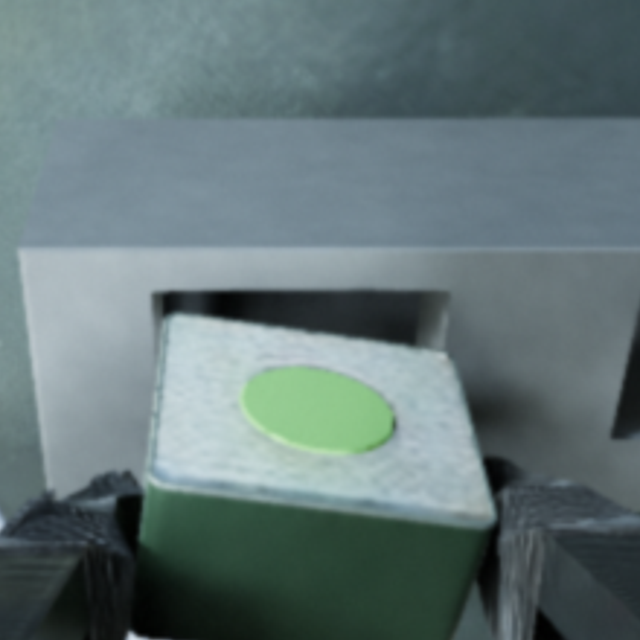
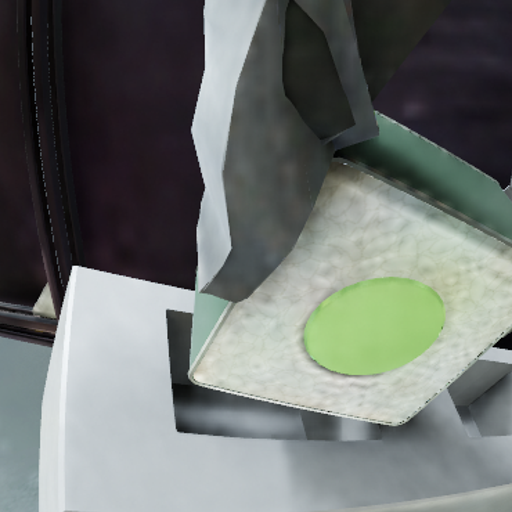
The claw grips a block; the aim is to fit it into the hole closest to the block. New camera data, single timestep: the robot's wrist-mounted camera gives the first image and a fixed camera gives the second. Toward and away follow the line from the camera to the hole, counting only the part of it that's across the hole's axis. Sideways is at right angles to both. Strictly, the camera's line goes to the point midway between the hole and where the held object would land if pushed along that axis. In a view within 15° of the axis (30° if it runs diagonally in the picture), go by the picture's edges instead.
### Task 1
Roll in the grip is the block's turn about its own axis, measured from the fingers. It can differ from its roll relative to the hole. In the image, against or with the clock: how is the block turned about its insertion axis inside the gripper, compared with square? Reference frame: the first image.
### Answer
with the clock

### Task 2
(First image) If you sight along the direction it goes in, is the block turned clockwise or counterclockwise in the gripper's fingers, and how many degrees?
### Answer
Clockwise, 9 degrees

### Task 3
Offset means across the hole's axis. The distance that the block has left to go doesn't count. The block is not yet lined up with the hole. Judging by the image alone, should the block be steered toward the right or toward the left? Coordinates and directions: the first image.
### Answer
Toward the right

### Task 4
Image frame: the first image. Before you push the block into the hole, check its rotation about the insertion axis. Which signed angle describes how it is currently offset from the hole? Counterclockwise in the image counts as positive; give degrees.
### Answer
-9°
